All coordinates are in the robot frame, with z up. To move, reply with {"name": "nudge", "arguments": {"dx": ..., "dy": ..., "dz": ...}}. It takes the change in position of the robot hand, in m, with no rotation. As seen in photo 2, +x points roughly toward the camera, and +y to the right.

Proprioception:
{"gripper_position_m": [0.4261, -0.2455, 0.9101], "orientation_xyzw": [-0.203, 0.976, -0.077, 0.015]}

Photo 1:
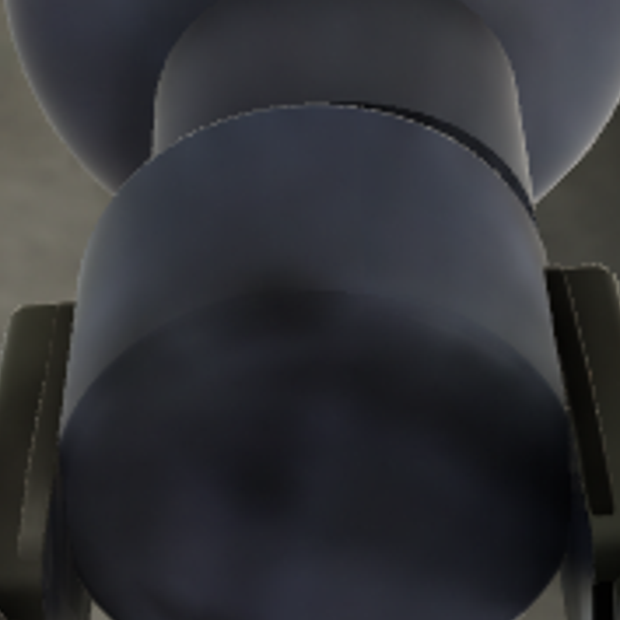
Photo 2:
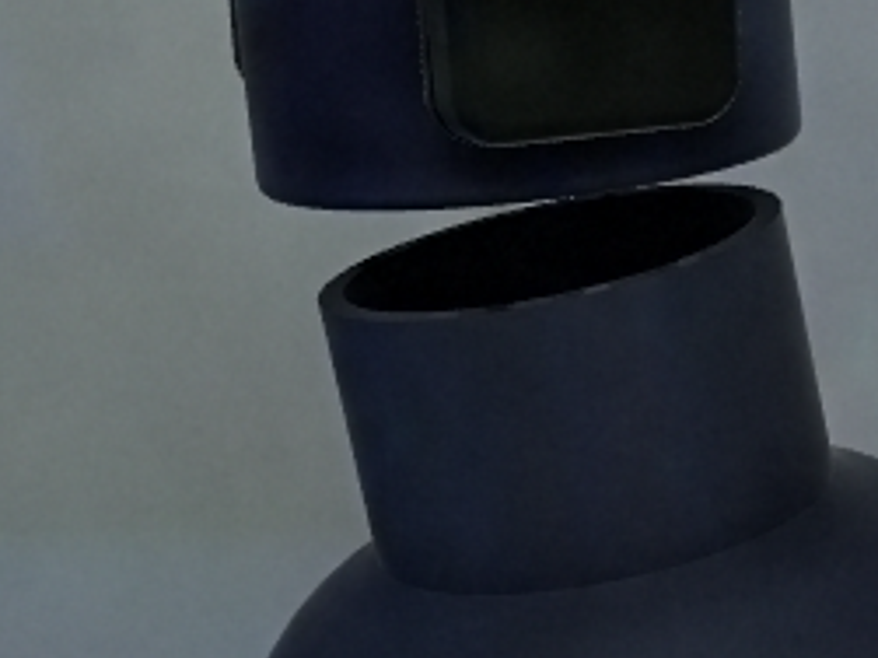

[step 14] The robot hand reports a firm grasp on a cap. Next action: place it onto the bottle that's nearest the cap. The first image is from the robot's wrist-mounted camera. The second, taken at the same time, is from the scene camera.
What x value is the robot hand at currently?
0.4261 m
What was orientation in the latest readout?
[-0.203, 0.976, -0.077, 0.015]
